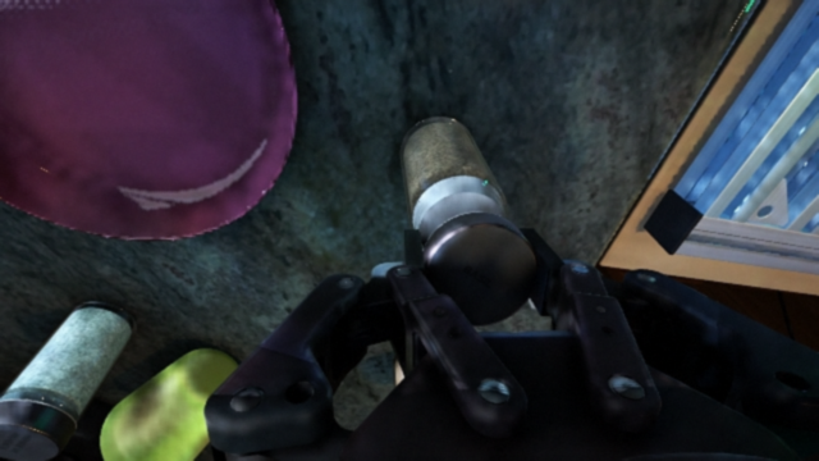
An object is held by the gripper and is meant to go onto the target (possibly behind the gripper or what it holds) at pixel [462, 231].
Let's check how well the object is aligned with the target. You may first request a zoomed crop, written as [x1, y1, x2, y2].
[340, 140, 550, 350]
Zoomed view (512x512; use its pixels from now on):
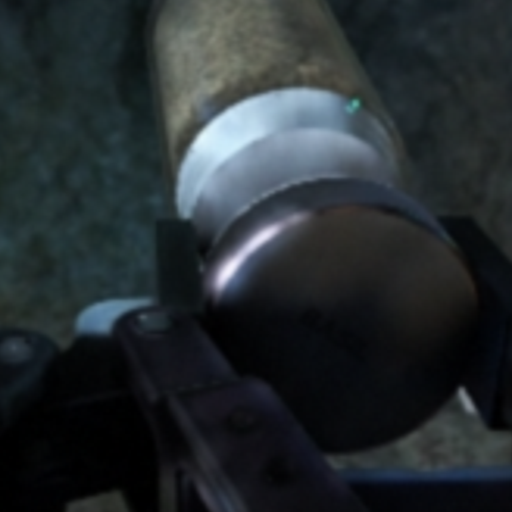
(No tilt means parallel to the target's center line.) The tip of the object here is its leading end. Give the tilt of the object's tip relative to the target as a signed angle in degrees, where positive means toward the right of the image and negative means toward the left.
-5°
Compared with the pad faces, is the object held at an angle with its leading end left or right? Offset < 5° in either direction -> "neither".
neither
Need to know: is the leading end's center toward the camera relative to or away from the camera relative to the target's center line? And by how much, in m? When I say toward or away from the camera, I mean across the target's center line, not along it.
0.0087 m away
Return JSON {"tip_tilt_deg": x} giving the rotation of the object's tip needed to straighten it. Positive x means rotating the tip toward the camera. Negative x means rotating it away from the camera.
{"tip_tilt_deg": 14}
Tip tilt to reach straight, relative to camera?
14° toward the camera.
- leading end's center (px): [326, 300]
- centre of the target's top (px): [298, 223]
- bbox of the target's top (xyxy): [183, 123, 412, 309]
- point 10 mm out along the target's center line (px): [309, 258]
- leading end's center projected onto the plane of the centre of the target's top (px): [313, 258]
